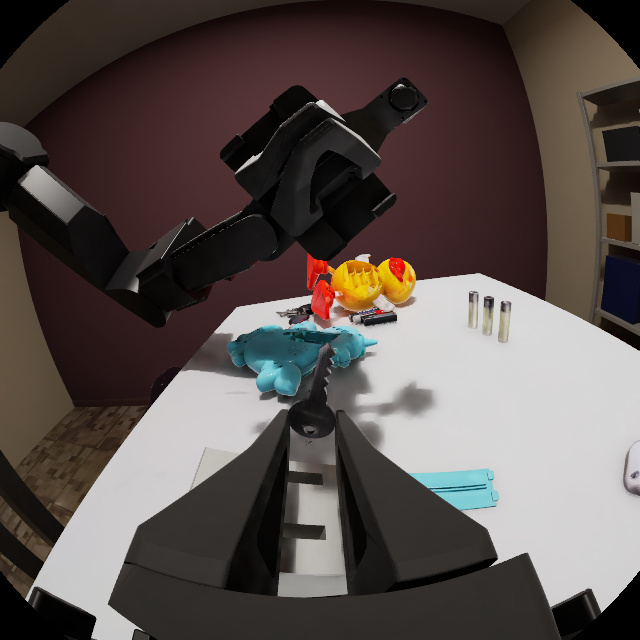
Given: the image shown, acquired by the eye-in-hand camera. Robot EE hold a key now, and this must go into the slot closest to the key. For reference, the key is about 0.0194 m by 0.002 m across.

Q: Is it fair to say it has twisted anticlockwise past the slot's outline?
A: No

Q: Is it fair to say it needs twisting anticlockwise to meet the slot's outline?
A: Yes

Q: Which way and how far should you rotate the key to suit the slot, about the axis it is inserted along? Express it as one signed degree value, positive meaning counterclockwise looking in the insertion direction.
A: +11°

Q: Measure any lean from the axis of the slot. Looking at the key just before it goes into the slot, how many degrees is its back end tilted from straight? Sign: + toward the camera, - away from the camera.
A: -4°

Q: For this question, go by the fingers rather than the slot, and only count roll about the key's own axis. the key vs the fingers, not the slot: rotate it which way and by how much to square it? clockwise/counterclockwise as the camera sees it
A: counterclockwise, 9°
